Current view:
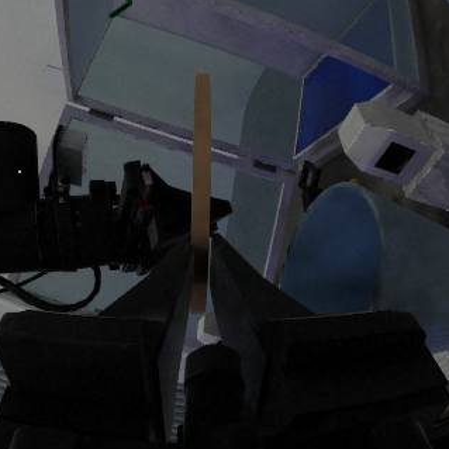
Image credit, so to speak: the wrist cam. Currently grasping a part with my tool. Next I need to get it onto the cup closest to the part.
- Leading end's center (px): [204, 192]
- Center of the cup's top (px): [320, 274]
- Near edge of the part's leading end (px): [210, 189]
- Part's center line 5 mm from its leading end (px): [194, 192]
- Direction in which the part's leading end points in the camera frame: [1.00, 0.03, 0.06]
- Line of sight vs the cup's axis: 59.9 deg
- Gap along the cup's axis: 52 mm
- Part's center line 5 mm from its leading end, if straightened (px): [194, 189]
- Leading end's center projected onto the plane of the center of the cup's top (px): [302, 219]
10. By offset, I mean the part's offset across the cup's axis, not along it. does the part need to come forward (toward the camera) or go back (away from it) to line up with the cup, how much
forward, 32 mm
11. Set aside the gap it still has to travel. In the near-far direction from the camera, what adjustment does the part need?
Move it nearer the camera.
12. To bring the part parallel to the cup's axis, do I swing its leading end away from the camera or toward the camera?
Away
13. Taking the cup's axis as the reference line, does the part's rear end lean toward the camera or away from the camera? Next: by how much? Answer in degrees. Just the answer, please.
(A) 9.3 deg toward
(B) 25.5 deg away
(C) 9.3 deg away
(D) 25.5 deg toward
C
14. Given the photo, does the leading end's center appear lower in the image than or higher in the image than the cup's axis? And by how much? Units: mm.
23 mm higher
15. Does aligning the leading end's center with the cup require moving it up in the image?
No
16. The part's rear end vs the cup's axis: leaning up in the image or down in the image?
Down
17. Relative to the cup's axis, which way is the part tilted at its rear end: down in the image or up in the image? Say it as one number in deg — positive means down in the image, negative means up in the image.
14.7
